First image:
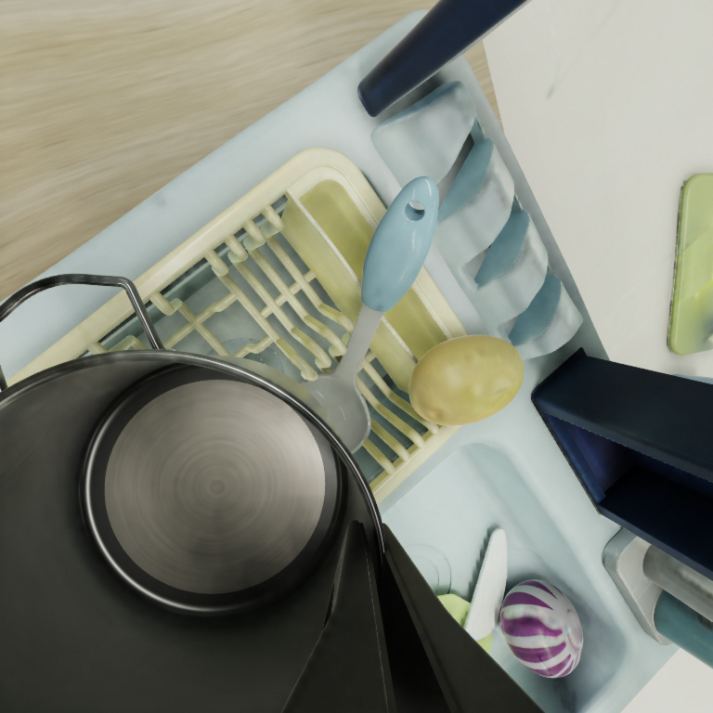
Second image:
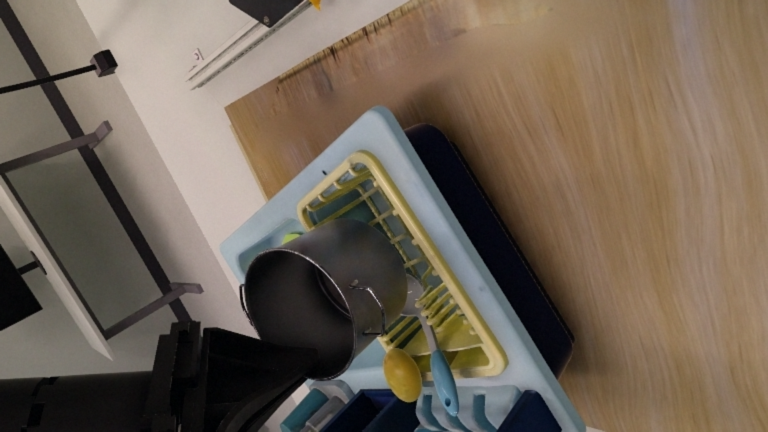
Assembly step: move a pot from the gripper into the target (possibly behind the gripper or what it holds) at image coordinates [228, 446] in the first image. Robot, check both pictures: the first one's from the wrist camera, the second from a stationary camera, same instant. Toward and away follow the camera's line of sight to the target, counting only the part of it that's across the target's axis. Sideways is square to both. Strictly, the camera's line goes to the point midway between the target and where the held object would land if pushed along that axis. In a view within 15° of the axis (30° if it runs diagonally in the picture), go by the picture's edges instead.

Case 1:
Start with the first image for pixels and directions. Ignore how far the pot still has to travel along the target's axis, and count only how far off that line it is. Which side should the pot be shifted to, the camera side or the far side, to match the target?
The camera side, 8.0 mm.

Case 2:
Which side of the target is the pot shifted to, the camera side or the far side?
The far side, 8.0 mm.

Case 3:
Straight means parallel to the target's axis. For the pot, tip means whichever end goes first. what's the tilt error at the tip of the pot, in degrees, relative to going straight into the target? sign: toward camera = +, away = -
-11°

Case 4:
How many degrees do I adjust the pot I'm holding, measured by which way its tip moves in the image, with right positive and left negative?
-12°

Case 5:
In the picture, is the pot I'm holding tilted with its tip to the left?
No

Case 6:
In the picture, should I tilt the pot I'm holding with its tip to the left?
Yes

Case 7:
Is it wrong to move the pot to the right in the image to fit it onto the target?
No

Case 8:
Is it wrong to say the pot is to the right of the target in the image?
Yes

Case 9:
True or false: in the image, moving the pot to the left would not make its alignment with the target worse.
False
